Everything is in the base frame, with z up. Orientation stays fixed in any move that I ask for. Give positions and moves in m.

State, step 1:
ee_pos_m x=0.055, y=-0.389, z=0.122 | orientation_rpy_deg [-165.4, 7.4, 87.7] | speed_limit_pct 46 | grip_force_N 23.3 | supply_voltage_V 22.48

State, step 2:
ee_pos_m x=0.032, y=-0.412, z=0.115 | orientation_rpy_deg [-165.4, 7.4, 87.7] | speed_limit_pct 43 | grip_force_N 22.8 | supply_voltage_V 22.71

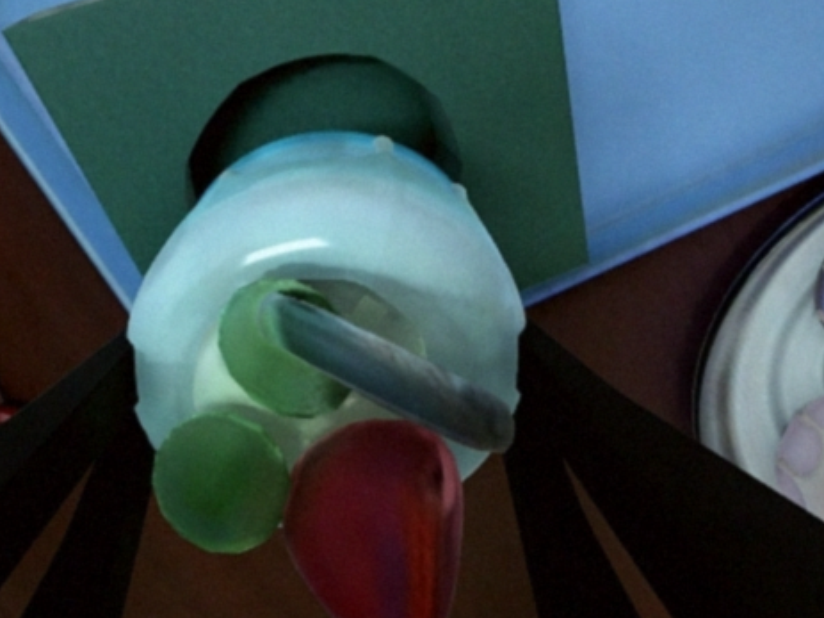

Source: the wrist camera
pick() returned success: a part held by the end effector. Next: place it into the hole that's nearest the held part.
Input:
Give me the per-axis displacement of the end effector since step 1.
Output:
x=-0.023, y=-0.023, z=-0.007

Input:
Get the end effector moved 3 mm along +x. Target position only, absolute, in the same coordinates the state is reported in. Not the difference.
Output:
x=0.035, y=-0.412, z=0.115

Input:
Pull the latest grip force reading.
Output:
22.8 N
